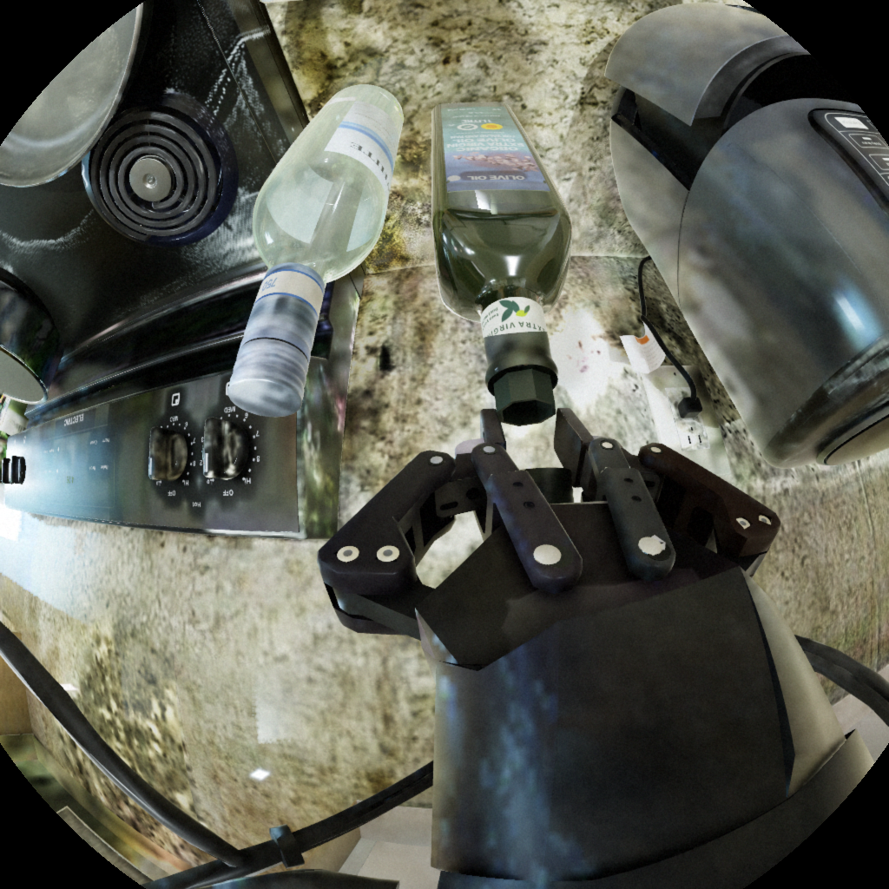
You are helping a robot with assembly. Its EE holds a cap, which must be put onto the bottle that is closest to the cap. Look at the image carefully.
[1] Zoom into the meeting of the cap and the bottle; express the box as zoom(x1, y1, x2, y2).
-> zoom(460, 370, 610, 520)
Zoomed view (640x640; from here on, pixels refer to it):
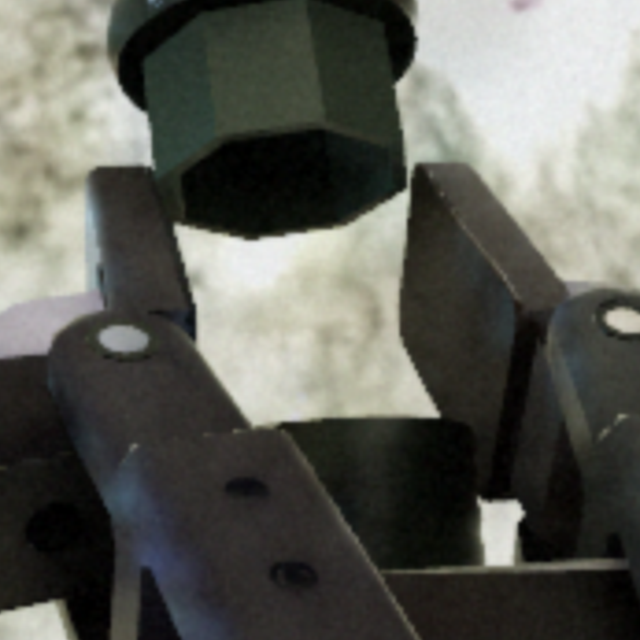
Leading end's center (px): (318, 444)
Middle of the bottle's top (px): (284, 185)
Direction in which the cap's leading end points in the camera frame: [-0.03, -0.97, 0.24]
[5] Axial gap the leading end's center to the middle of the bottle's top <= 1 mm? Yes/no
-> No
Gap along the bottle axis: 23 mm
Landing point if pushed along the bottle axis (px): (294, 234)
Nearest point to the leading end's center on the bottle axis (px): (311, 408)
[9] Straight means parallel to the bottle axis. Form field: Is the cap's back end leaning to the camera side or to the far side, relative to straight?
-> The back end leans 8° to the far side.
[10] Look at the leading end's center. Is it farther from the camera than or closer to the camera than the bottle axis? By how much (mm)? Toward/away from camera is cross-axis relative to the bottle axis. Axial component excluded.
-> Farther, 12 mm
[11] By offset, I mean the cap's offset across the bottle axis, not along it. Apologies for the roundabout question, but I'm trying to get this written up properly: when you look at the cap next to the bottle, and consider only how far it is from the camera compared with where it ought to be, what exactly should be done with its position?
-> Move it closer to the camera
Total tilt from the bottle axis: 8°
